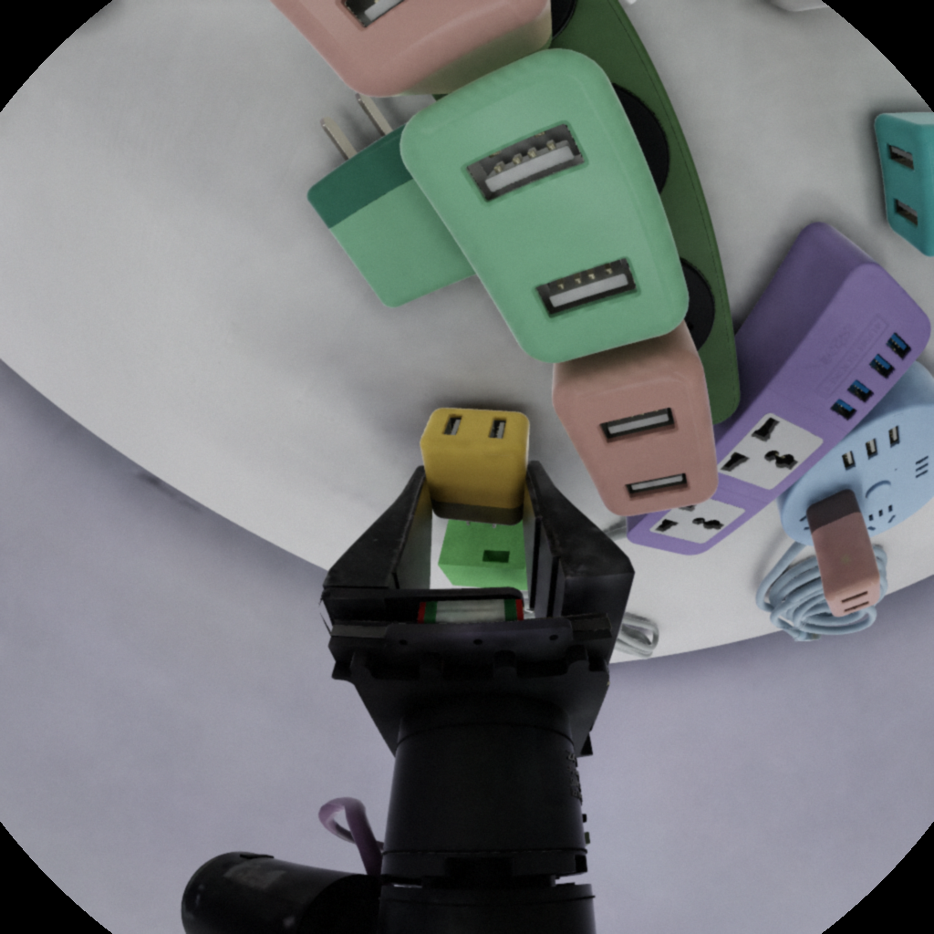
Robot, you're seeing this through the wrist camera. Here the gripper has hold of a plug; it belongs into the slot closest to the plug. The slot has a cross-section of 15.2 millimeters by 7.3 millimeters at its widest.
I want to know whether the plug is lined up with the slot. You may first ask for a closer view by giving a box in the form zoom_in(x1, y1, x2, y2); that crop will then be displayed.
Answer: zoom_in(410, 420, 580, 590)
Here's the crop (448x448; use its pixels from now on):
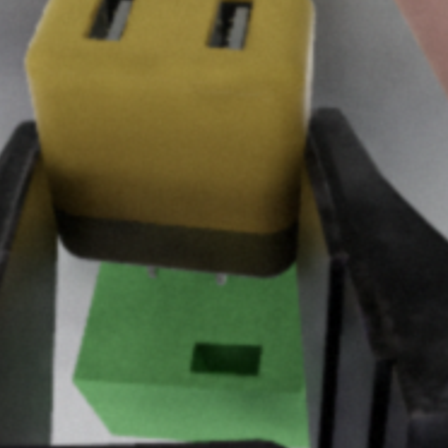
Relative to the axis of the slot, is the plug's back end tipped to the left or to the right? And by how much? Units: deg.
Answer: Right, 12 deg
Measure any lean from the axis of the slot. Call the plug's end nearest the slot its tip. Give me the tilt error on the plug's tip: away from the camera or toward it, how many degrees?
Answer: Toward the camera, 3°
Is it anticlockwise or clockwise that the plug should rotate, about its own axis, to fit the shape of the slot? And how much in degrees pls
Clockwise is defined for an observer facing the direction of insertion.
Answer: Clockwise, 1 deg
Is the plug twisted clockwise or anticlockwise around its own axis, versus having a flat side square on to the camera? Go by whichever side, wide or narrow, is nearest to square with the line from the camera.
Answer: Clockwise
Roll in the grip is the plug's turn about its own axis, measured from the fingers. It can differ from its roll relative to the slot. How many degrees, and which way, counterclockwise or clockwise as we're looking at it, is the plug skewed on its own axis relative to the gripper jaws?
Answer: 11 degrees clockwise
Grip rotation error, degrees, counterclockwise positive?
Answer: -11°
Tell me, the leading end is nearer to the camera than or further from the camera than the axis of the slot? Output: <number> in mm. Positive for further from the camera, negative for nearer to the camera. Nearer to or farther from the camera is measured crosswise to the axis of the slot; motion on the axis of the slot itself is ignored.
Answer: +0.3
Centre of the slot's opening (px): (225, 359)
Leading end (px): (188, 274)
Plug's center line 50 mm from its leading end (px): (175, 74)
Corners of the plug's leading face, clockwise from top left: (154, 259), (228, 267), (224, 289), (149, 281)
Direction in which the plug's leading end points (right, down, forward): [0.07, 0.72, 0.69]
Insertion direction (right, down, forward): [0.25, 0.62, 0.74]
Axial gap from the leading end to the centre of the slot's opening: 35.9 mm
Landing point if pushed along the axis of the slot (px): (225, 358)
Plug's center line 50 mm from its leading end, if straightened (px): (115, 106)
